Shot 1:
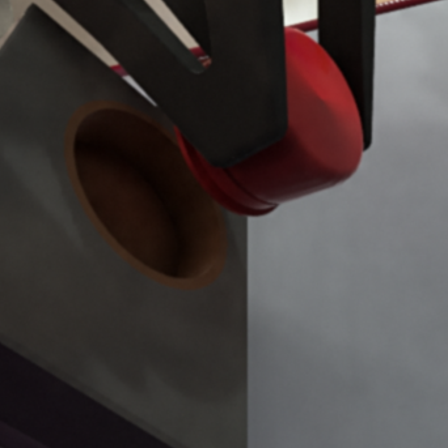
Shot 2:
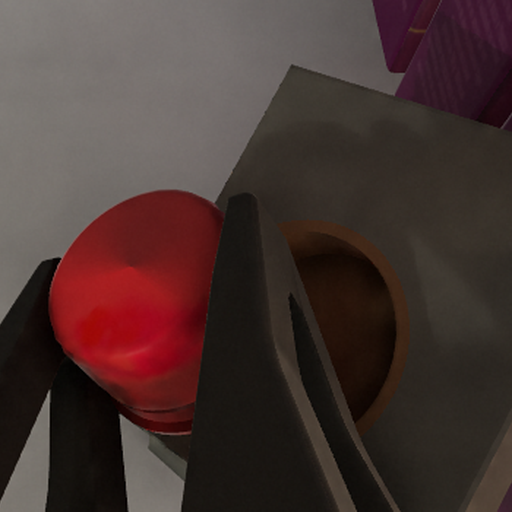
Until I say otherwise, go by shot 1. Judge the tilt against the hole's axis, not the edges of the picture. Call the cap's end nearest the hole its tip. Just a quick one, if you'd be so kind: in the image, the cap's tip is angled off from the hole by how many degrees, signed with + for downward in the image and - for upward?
-10°

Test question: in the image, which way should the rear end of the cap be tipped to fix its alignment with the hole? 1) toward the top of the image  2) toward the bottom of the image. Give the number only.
1

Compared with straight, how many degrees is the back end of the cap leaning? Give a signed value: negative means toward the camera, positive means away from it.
-11°

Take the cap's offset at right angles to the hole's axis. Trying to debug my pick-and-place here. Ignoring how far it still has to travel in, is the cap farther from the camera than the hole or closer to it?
Farther

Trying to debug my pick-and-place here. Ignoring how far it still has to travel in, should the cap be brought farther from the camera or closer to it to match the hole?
Closer

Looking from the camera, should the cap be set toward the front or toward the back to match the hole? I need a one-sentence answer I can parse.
It should be set toward the front.
